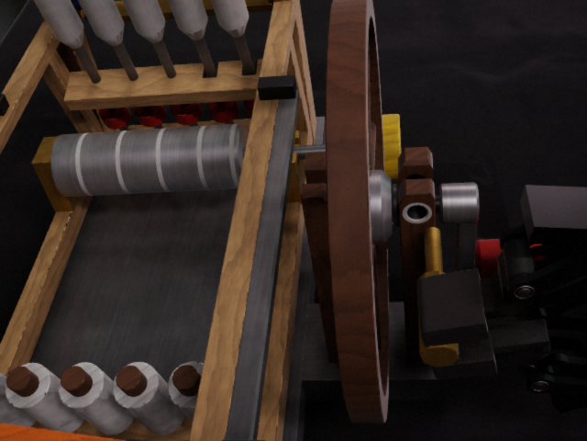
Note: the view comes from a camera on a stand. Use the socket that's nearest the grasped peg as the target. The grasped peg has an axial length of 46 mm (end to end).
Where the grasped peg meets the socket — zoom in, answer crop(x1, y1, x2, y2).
crop(370, 190, 480, 300)
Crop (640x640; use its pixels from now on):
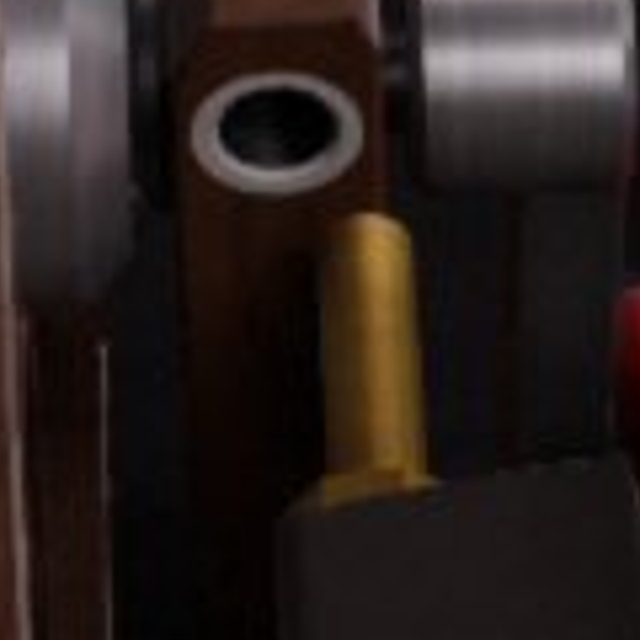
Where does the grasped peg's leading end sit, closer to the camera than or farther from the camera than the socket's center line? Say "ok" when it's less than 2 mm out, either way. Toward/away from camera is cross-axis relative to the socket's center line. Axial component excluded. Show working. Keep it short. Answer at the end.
Leading end at [363, 233], socket at [276, 132]
Gap along the axis ≈ 1.6 mm
Pushed straight in, it lands at [361, 212]
Its miss has a component of 83.2 px farther from the camera
Scale that way ≈ 12.88 px/mm
Offset = 83.2 / 12.88 = 6.5 mm
So: farther
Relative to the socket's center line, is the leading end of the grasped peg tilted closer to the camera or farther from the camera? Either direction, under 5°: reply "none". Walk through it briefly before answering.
If it were straight, the grasped peg would be seen about 47° from end-on
It's seen about 48° from end-on
Its tail end leans 48 - 47 = 1° farther from the camera, so its leading end points closer to the camera
So: none
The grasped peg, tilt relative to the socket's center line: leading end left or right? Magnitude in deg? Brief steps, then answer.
Leading end at [363, 233]
10 mm back along its center line: [371, 376]
If it were straight, that would be at [371, 375]
The difference has a component of 0.5 px right
At about 19.55 px/mm, that's 0.5 / 19.55 = 0.0 mm
Its tail end leans asin(0.0 / 10) = 0° that way
So: 0°
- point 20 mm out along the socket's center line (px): [288, 422]
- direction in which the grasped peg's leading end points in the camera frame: [0.08, -0.74, 0.67]
